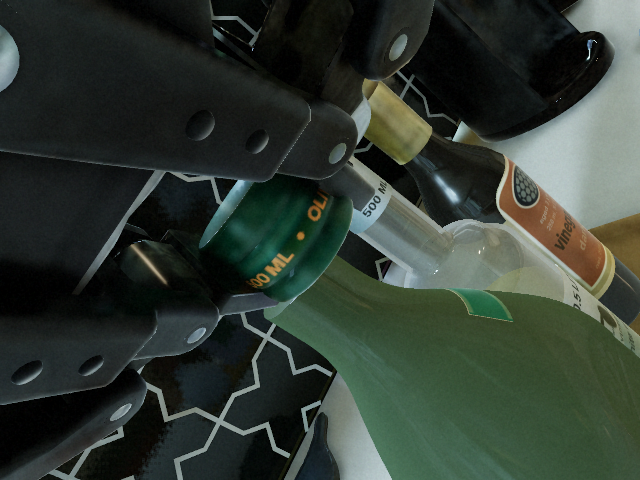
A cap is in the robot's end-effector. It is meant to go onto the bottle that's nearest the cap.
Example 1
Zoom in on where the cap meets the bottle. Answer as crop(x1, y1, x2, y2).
crop(190, 110, 480, 400)
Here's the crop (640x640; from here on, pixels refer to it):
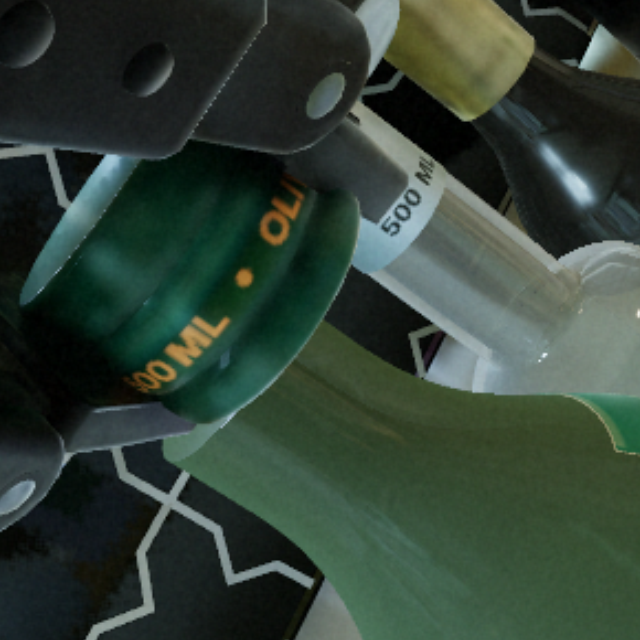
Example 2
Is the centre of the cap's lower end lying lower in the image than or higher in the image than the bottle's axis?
Higher
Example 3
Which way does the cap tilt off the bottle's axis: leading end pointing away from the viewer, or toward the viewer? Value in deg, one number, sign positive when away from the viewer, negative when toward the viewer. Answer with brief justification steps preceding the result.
If it were straight, the cap would be seen about 73° from end-on
It's seen about 71° from end-on
Its rear end leans 73 - 71 = 2° toward the viewer, so its leading end points away from the viewer
=> 2
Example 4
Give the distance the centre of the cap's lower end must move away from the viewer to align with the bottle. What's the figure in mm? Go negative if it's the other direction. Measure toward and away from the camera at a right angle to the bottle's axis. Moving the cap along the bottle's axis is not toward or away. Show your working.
Leading end at (273, 308), bottle at (221, 372)
Gap along the axis ≈ 3.1 mm
Pushed straight on, it lands at (295, 323)
Its miss has a component of 33.8 px toward the viewer
Scale that way ≈ 2.54 px/mm
Offset = 33.8 / 2.54 = 13.3 mm
=> 13.3
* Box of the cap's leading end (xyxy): [189, 194, 367, 430]
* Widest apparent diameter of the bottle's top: 206 px
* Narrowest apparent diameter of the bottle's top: 58 px
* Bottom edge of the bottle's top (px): (163, 458)
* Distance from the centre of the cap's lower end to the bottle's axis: 16.4 mm
